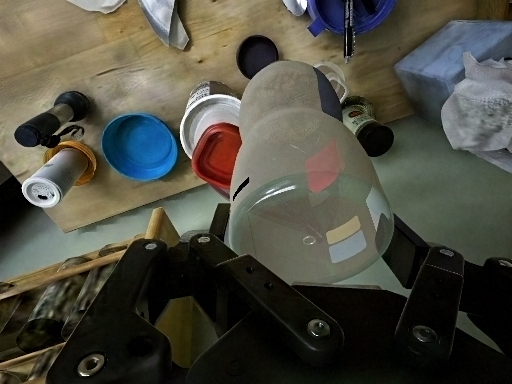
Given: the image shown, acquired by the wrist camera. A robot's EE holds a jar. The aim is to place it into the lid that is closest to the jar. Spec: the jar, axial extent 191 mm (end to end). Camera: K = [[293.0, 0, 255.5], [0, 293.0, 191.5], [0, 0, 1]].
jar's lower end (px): x=283, y=90
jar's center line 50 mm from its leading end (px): x=287, y=114
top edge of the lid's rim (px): x=258, y=36
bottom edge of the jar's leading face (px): x=282, y=116
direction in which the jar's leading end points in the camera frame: [0.01, -0.67, 0.74]
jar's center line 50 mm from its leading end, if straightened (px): x=297, y=103
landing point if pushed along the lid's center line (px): x=256, y=63
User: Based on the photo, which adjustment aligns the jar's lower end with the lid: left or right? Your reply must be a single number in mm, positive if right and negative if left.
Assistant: 2
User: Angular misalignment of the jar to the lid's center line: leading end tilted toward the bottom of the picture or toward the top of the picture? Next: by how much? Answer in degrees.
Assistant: up, 11°
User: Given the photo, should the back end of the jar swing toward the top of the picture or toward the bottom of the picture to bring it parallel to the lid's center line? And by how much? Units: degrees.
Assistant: up, 11°
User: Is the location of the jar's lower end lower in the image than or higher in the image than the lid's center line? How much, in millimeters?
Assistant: lower, 6 mm
